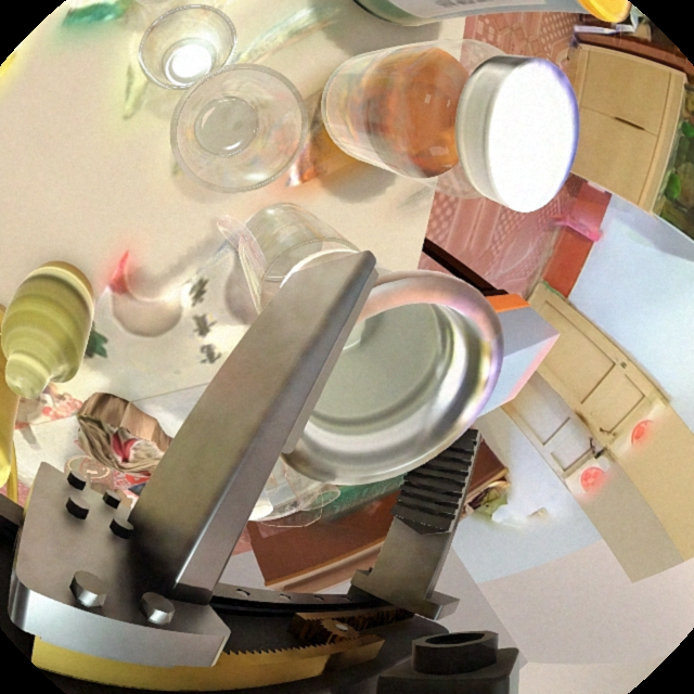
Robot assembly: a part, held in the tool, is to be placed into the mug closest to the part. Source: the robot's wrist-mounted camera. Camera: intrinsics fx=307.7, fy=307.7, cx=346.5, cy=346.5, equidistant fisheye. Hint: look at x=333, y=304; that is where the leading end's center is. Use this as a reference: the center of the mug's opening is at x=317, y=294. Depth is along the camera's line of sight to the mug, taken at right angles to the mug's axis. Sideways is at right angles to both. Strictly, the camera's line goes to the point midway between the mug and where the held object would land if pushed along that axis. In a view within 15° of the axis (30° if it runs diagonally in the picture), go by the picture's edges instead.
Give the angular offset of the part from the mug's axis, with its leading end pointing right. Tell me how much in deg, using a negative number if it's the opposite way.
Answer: 1
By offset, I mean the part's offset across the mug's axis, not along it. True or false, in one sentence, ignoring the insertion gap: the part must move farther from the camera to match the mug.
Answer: True, it must move farther from the camera.
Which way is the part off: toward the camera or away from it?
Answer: Toward the camera, 18.9 mm.
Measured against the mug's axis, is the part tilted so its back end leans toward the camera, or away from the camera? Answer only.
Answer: Toward
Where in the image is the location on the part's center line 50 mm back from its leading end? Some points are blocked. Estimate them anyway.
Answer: x=373, y=363
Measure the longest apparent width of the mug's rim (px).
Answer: 115 px
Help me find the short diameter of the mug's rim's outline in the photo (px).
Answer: 89 px
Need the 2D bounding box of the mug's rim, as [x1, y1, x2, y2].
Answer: [260, 241, 367, 339]
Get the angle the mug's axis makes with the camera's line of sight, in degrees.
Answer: 39°
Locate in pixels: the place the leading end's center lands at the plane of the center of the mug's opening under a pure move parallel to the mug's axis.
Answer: x=307, y=269
